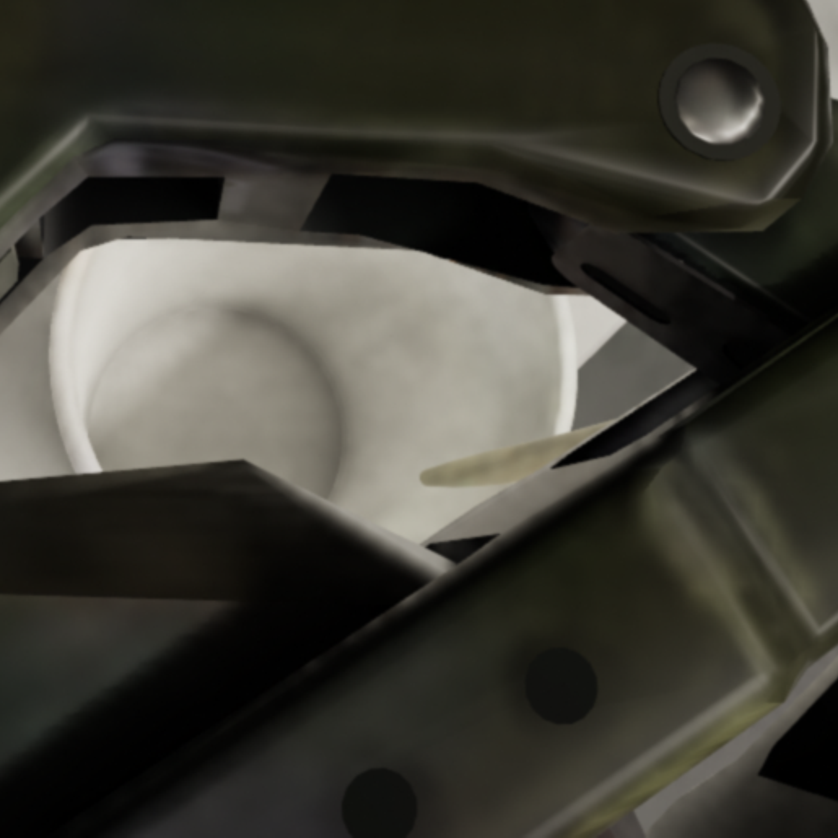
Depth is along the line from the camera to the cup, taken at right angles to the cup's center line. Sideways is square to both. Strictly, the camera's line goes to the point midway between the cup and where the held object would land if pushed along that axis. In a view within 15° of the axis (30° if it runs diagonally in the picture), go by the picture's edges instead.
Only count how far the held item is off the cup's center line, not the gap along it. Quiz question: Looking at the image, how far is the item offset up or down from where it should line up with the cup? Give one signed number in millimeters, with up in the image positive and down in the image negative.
-27 mm
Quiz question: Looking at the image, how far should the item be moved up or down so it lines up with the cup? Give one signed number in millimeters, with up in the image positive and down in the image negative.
+27 mm
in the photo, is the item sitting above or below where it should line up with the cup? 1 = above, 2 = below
2
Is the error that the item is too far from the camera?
Yes
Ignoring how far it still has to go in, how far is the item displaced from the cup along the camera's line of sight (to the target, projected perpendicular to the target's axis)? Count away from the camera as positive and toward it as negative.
+4 mm
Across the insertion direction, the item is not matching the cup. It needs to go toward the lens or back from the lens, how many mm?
Toward the lens, 4 mm.
